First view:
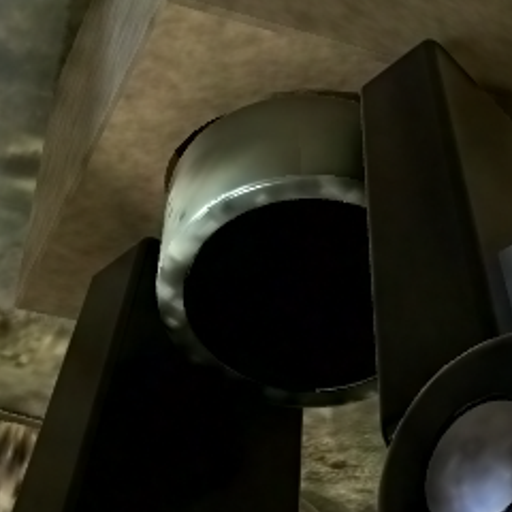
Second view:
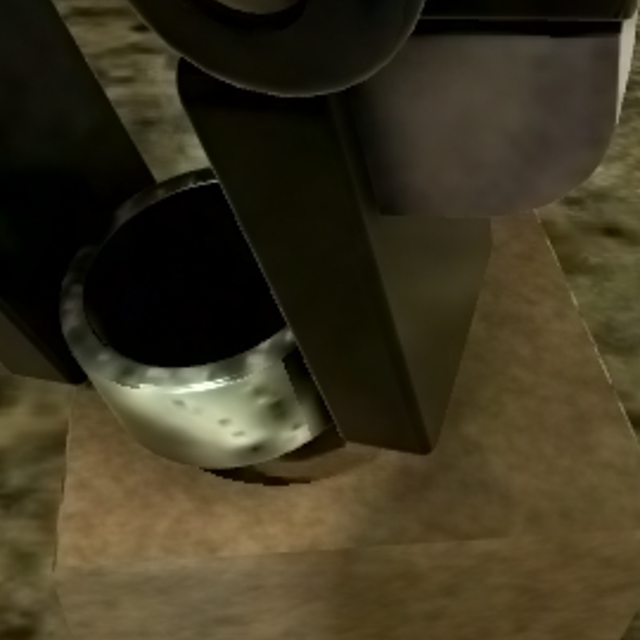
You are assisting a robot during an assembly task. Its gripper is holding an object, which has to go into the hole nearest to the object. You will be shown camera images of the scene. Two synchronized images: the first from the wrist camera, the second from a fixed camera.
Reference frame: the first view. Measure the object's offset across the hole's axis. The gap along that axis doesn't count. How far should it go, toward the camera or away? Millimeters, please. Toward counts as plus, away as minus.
-3.3 mm
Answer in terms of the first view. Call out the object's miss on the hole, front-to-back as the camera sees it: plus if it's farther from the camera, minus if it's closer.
-3.3 mm
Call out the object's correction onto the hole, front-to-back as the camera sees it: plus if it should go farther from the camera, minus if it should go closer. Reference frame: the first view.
+3.3 mm
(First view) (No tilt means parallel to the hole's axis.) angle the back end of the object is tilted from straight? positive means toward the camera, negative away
+16°
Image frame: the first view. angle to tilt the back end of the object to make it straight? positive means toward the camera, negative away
-16°
